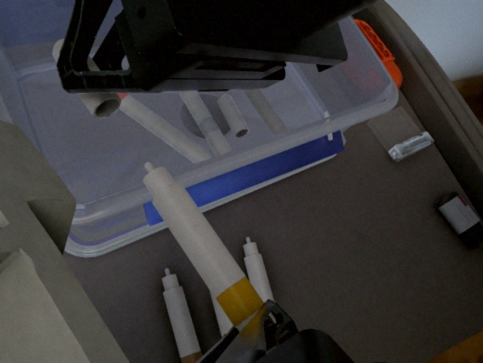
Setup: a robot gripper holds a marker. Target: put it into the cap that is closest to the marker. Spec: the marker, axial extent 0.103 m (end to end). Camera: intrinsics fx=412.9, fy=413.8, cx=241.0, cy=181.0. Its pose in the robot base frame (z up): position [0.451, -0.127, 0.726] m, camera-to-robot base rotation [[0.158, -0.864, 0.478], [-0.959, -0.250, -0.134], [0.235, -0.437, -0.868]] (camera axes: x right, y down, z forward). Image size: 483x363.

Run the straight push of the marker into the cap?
No. Move the marker 2.2 mm farther from the camera. Then slide it straight in.
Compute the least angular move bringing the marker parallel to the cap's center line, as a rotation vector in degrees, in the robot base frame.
[0, 0, 1]
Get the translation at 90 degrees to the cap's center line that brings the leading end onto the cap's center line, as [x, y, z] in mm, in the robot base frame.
[0.4, -0.4, -2.1]
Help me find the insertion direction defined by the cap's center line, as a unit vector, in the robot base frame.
[0.69, 0.73, 0.00]
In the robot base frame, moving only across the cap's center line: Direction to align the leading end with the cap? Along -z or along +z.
-z
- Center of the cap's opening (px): (107, 108)
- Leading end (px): (146, 162)
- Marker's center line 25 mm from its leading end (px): (179, 212)
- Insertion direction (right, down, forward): [-0.59, -0.78, 0.23]
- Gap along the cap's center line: 31.8 mm
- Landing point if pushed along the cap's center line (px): (105, 105)
